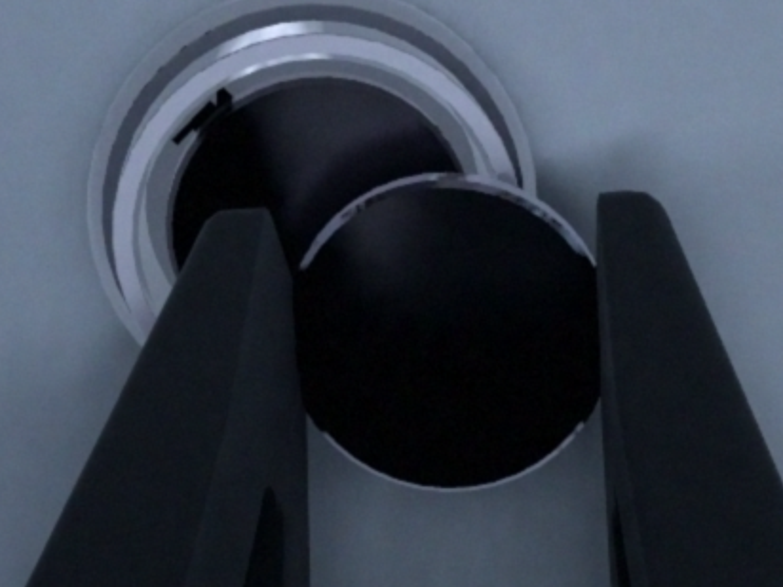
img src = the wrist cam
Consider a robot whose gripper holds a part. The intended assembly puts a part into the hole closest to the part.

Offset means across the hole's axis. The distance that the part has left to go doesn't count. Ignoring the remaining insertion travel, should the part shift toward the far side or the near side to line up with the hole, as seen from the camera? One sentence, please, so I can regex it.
It should shift toward the near side.

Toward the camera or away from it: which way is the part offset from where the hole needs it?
Away

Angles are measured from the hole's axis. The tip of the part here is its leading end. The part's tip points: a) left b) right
b

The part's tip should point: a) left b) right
a

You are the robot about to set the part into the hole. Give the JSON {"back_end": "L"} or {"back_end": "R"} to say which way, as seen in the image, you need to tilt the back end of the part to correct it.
{"back_end": "R"}

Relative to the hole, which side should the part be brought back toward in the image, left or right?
Left

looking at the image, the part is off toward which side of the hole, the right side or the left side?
the right side

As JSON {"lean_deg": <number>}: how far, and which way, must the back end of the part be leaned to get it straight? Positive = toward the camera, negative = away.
{"lean_deg": -4}

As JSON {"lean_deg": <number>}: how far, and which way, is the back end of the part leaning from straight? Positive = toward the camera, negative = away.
{"lean_deg": 4}
